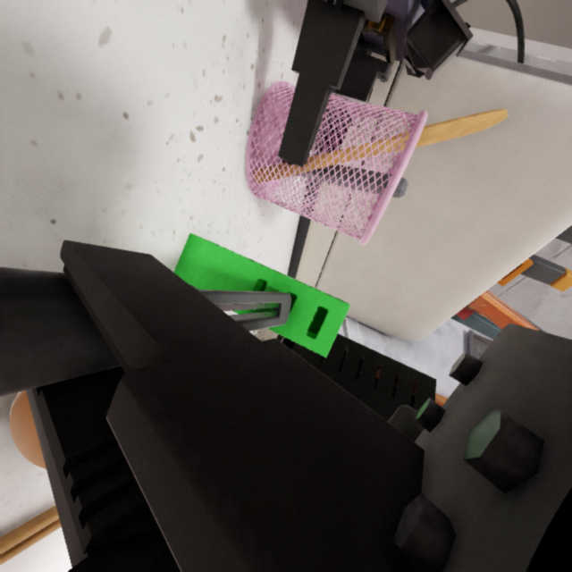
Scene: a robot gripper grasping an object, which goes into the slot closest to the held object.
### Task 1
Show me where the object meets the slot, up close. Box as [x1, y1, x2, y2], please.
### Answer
[200, 280, 330, 410]
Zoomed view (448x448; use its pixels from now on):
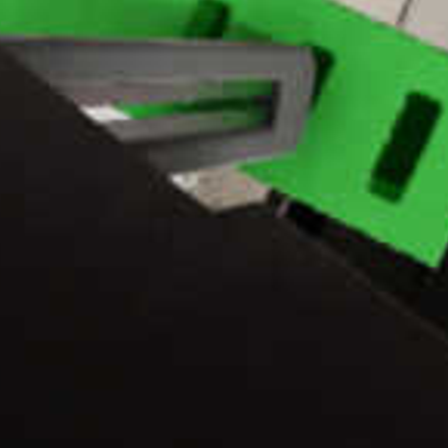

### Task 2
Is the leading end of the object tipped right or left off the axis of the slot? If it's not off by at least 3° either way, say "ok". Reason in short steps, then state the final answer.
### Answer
Leading end at (298, 97)
30 mm back along its center line: (170, 107)
If it were straight, that would be at (251, 116)
The difference has a component of 85.2 px left
At about 8.33 px/mm, that's 85.2 / 8.33 = 10.2 mm
Its rear end leans asin(10.2 / 30) = 20° that way, so its leading end points right
Answer: Right

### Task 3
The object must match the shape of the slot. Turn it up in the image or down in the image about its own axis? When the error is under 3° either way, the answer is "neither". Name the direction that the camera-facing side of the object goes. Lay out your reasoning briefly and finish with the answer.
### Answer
Across its leading end, its midline runs from (290, 143) to (305, 51)
Matched to the slot, that would run from (281, 139) to (315, 55)
So it's rolled about 14° up in the image
Answer: Down

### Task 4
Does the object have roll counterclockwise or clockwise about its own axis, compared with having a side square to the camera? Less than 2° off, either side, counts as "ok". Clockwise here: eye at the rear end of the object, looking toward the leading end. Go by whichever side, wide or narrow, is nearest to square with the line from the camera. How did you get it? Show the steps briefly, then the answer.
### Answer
Across its leading end, its midline runs from (290, 143) to (305, 51)
Square to the camera, that would run from (301, 145) to (294, 50)
So it's rolled about 16° clockwise
Answer: Clockwise

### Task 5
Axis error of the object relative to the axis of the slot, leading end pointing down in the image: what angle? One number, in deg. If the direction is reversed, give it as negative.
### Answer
1
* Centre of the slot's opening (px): (297, 97)
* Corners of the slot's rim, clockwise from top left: (303, 38), (337, 54), (292, 155), (258, 138)
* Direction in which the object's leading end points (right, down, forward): [0.50, 0.04, 0.86]

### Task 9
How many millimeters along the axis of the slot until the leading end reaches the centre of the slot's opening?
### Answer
Can't tell exactly when looking along the axis: probably 0 to 8 mm. A look from the side would help.
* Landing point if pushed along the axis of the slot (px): (299, 97)
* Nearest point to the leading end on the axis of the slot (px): (296, 97)
